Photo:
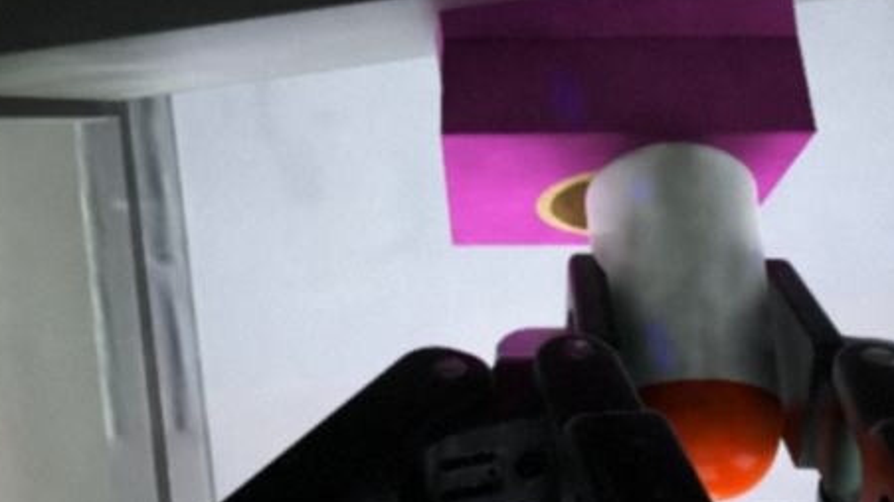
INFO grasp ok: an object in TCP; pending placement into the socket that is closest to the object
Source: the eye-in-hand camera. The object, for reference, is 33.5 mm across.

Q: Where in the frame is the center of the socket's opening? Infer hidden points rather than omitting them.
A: (628, 204)
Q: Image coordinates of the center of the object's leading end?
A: (668, 186)
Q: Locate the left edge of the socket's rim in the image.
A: (550, 210)
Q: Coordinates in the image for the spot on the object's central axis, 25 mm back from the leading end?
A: (680, 297)
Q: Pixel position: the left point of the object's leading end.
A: (588, 193)
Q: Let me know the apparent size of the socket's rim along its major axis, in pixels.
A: 159
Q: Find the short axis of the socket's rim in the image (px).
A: 59
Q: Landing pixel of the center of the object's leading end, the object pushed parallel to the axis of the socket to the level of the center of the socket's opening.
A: (665, 156)
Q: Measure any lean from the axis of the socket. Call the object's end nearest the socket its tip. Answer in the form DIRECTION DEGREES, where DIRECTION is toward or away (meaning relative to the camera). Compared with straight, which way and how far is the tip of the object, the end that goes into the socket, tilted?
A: away 11
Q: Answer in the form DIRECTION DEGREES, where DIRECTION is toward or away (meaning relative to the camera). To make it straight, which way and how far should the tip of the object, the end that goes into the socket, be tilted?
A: toward 11
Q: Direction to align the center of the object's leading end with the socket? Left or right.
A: left
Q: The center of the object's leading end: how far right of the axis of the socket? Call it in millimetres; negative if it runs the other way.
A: 8.8
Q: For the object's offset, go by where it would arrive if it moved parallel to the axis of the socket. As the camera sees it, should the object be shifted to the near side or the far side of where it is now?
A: the far side
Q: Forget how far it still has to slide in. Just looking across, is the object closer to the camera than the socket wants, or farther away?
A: closer
